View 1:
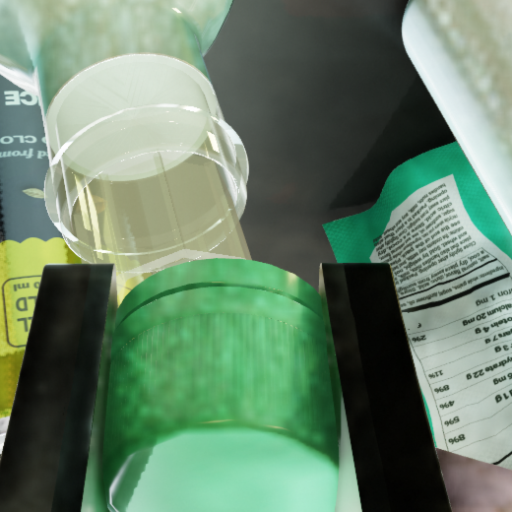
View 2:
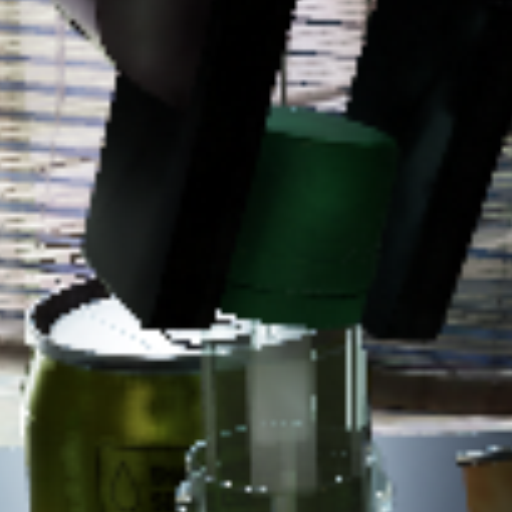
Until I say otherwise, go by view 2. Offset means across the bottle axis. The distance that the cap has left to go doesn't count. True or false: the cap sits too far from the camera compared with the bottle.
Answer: False
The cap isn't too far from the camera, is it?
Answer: No, it isn't.
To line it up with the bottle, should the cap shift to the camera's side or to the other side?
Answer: the other side
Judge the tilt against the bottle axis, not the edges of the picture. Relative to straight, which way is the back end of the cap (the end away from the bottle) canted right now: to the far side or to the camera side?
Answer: Far side
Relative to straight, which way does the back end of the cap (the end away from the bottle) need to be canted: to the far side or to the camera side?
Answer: Camera side
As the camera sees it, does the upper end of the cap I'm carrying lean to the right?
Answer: Yes
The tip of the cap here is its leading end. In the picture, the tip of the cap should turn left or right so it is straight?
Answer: right
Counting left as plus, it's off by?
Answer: 2.6 mm
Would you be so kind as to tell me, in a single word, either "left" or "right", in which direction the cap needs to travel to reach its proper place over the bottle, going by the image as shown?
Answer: right
